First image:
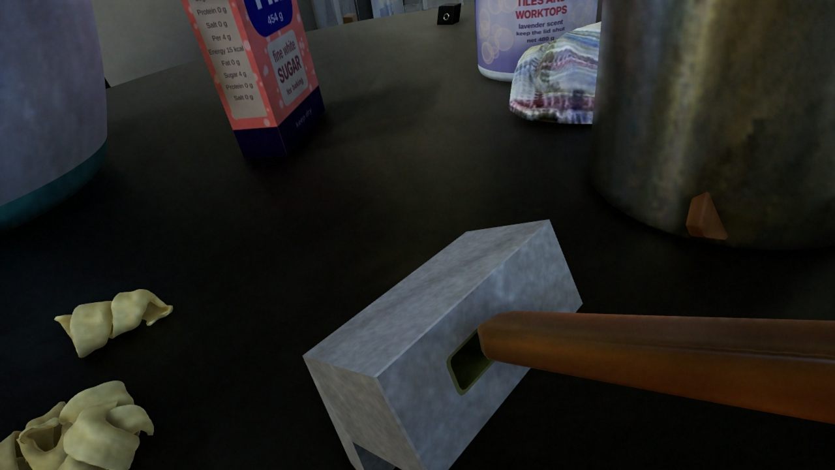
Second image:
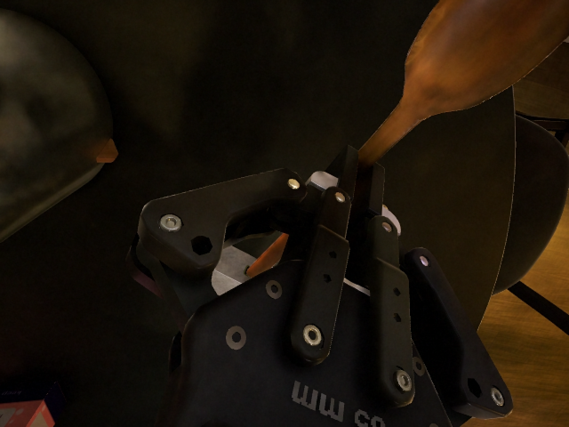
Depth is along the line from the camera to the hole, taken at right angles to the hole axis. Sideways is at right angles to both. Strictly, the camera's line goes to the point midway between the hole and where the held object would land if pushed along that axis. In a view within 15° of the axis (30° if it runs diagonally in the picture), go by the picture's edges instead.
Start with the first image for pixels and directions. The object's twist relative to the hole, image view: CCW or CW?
CW

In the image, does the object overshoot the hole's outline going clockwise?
Yes.

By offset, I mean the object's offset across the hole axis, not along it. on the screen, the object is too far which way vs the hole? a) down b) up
b

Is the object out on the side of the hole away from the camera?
No

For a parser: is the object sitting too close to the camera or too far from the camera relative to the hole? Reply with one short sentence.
It is too close to the camera.

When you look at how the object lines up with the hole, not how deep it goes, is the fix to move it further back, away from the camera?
Yes
